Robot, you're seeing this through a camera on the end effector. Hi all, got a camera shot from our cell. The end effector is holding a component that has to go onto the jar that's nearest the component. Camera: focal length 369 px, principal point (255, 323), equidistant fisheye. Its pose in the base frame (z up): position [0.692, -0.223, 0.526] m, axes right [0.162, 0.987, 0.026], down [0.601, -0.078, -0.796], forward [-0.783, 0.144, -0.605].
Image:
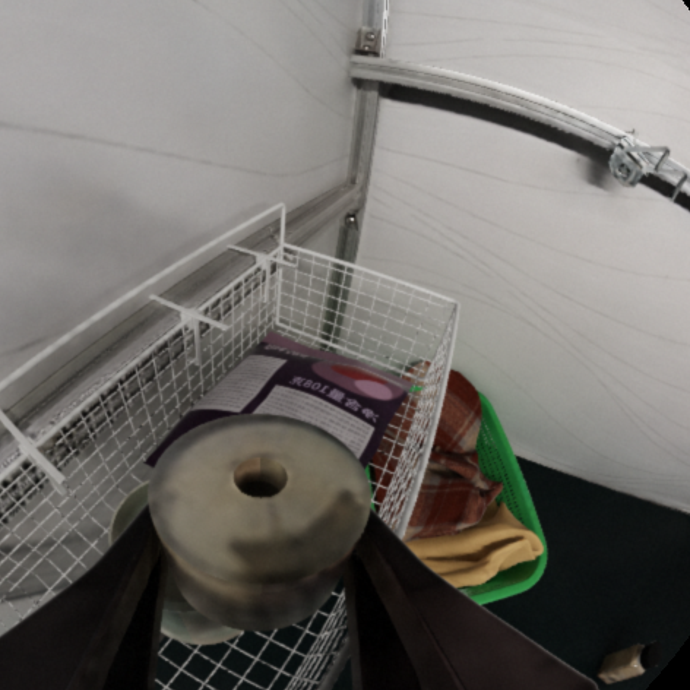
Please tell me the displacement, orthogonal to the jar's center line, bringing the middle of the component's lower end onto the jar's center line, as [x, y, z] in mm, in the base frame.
[-11.3, -23.2, 0.0]

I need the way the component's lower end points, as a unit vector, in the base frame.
[0.20, -0.03, -0.98]

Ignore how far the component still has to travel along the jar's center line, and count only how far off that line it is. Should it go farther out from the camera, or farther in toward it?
Farther out from the camera, 13.2 mm.

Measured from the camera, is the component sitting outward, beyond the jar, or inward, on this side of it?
Inward

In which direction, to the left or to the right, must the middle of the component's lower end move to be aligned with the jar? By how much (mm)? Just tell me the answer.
22.2 mm left

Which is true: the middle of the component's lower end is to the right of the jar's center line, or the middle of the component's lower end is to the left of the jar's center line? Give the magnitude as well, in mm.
22.2 mm right

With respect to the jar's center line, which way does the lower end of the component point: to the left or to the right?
Left

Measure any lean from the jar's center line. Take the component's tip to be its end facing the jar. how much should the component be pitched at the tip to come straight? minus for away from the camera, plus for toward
-11°

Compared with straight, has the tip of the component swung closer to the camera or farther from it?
closer

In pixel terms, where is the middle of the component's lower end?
(256, 553)

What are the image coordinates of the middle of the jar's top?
(177, 533)

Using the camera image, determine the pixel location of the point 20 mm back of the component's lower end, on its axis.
(258, 516)

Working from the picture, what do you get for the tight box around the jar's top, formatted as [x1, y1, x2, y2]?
[108, 473, 250, 601]

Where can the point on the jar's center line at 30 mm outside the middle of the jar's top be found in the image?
(160, 493)

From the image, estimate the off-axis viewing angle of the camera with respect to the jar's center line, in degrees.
22

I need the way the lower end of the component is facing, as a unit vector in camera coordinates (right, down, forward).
[-0.02, 0.90, 0.43]

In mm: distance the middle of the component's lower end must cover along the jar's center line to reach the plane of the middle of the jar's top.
5.9 mm

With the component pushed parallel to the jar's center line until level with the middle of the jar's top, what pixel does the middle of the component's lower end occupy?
(256, 558)

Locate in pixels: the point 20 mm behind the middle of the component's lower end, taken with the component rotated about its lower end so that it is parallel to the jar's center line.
(258, 530)
